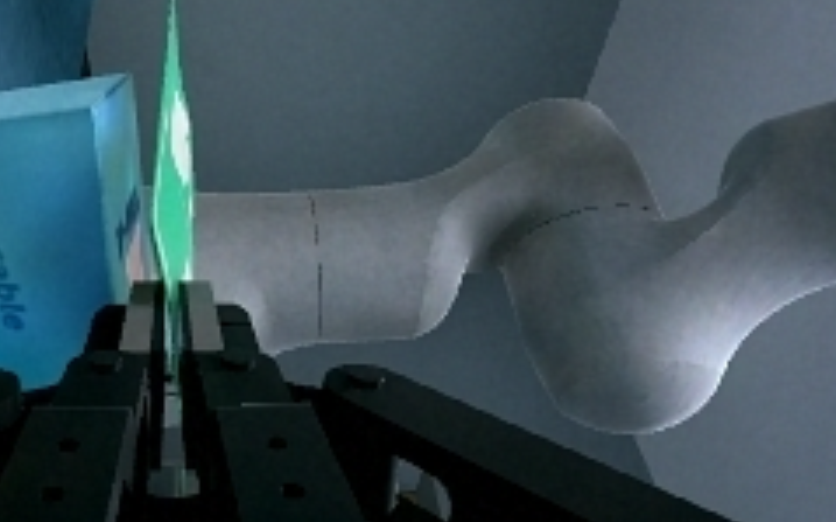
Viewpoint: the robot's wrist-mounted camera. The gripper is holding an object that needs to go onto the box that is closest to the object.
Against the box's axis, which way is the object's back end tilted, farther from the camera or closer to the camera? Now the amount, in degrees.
0°

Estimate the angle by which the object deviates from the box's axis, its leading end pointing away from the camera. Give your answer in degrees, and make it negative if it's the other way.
0

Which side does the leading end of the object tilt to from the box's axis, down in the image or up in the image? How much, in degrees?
up, 1°

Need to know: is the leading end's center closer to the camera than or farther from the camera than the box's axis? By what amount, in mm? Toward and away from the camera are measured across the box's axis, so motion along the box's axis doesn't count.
Can't tell exactly from this view: somewhere between 8.0 mm closer and 21.0 mm farther. A closer look or another angle would help.

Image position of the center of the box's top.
(130, 228)

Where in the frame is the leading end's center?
(157, 229)

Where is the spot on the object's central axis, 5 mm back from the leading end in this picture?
(176, 228)

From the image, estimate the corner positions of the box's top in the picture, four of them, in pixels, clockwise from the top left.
(94, 98), (133, 71), (153, 308), (127, 432)

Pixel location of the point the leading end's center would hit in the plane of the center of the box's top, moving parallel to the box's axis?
(131, 230)

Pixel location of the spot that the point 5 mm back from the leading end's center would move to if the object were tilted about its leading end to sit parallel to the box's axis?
(176, 228)

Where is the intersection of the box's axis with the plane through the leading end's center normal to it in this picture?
(157, 227)
